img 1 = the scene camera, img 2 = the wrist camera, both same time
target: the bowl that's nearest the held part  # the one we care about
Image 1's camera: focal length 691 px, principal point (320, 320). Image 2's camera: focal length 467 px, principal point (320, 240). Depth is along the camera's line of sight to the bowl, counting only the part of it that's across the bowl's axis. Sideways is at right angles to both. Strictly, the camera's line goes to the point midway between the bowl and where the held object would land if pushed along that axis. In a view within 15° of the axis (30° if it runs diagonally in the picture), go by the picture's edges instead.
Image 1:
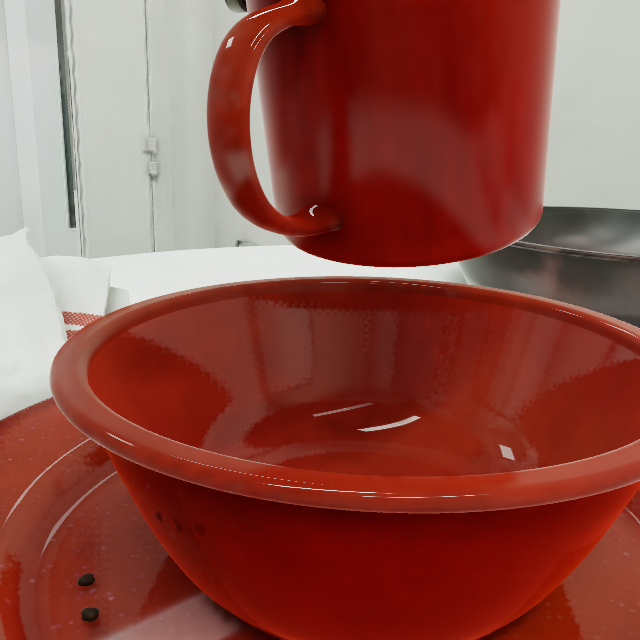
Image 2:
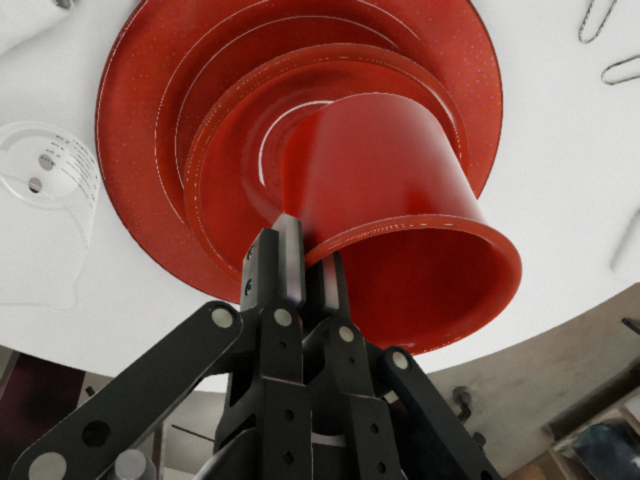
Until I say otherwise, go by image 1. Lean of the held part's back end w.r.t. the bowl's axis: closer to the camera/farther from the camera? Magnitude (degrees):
Closer, 14°
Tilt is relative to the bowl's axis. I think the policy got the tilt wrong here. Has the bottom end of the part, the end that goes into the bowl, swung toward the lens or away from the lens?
away
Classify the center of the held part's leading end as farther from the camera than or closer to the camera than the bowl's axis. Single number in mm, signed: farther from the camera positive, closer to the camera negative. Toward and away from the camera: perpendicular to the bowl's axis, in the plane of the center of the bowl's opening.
+34.2
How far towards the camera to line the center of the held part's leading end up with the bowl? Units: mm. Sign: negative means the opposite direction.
+34.2
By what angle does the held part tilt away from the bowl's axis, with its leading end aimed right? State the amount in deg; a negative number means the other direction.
+5
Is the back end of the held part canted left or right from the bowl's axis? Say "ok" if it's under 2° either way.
Left
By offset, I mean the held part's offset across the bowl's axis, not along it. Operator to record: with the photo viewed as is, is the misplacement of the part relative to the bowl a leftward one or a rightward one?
Rightward
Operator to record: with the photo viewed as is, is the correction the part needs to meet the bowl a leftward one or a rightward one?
Leftward
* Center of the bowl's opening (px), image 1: (371, 341)
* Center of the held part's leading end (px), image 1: (406, 215)
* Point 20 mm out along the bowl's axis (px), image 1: (375, 270)
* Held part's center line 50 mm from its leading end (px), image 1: (401, 43)
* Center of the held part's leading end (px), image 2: (363, 163)
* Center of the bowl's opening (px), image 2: (332, 195)
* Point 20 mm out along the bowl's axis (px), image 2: (340, 213)
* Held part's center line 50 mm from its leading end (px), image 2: (382, 241)
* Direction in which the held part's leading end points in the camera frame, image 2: [-0.10, -0.75, 0.65]
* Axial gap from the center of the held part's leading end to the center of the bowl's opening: 30.5 mm
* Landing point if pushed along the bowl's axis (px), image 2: (347, 138)
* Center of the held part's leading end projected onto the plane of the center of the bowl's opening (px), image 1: (400, 311)
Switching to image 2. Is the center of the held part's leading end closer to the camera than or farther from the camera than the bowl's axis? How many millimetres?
Closer, 27.2 mm
